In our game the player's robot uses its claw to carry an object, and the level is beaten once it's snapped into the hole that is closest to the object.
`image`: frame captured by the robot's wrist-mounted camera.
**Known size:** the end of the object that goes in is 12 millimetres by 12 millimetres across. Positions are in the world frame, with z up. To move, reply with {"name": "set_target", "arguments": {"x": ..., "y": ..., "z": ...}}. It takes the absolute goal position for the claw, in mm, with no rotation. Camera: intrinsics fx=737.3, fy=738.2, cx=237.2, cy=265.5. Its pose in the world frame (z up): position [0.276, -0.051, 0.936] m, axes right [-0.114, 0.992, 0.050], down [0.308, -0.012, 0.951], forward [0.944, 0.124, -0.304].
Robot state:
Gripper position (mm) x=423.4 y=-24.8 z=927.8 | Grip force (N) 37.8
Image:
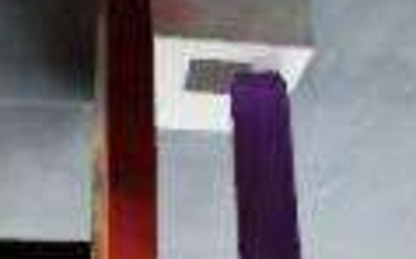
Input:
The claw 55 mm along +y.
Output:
{"name": "set_target", "arguments": {"x": 423.4, "y": 30.2, "z": 927.8}}
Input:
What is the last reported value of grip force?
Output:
37.8 N
